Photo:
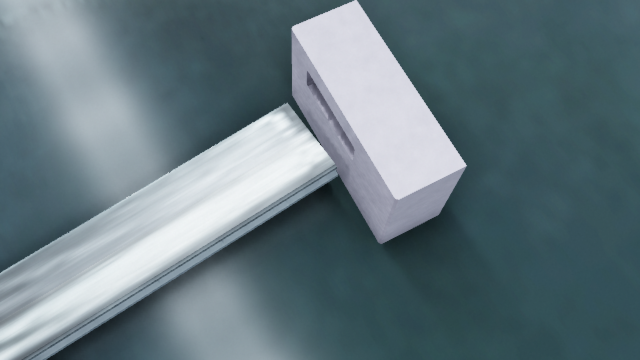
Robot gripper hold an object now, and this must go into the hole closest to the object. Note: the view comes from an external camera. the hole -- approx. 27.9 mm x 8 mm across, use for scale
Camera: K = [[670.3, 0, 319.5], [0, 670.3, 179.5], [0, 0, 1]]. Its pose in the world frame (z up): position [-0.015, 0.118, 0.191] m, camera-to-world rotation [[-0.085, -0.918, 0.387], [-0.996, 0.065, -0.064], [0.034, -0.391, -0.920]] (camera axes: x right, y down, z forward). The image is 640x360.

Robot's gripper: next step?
Tilt the object's tail end 6.6 degrees toward the top of the picture, pivoting on its leading end. Roll it 7.7 degrees clockwise, as seen from its tail end. Move the object 4 mm toward the top of the picture and 7 mm toward the viewer. Then slide it straight in.
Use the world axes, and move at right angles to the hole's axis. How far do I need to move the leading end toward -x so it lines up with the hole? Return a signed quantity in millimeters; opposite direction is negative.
-1
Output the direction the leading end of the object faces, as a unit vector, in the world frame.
[0.48, -0.88, 0.07]
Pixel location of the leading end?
[311, 138]
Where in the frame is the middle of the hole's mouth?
[329, 115]
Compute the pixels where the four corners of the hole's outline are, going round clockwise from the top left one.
[306, 69], [354, 148], [352, 161], [306, 84]
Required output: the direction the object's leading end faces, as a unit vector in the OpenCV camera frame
[0.83, -0.52, 0.18]
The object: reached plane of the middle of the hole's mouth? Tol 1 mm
No
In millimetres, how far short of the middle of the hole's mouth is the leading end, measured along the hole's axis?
6 mm
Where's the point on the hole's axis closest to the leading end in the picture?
[311, 123]
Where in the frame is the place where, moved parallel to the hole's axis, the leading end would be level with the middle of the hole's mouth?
[329, 130]
